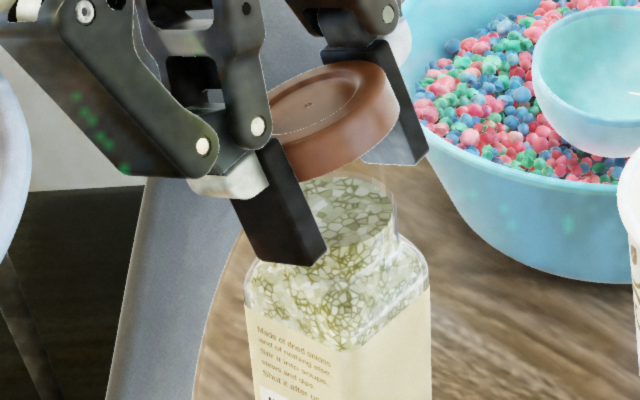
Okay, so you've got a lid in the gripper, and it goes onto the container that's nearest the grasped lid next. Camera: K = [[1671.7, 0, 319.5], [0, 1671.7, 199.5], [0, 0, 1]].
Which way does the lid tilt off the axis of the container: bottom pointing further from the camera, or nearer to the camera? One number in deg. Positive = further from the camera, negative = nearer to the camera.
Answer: -9
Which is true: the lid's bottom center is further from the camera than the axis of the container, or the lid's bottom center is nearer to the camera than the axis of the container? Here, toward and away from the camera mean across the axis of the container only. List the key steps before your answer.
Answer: Bottom at [323, 138], container at [332, 207]
Gap along the axis ≈ 28.6 mm
Pushed straight on, it lands at [329, 224]
Its miss has a component of 16.5 px nearer to the camera
Scale that way ≈ 2.1 px/mm
Offset = 16.5 / 2.1 = 7.9 mm
So: nearer
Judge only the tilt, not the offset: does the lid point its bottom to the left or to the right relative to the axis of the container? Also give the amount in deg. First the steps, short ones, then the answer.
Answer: Bottom at [323, 138]
10 mm back along its center line: [309, 107]
If it were straight, that would be at [321, 107]
The difference has a component of 12.7 px to the left
At about 3.76 px/mm, that's 12.7 / 3.76 = 3.4 mm
Its upper end leans asin(3.4 / 10) = 20° that way, so its bottom points to the right
So: right, 20°
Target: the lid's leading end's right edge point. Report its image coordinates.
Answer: [401, 107]
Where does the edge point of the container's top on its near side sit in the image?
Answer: [334, 247]
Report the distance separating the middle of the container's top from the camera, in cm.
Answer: 47.3 cm
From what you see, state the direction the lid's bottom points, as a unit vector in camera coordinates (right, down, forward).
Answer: [0.40, 0.81, 0.42]
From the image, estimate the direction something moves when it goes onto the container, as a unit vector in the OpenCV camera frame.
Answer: [0.06, 0.81, 0.58]
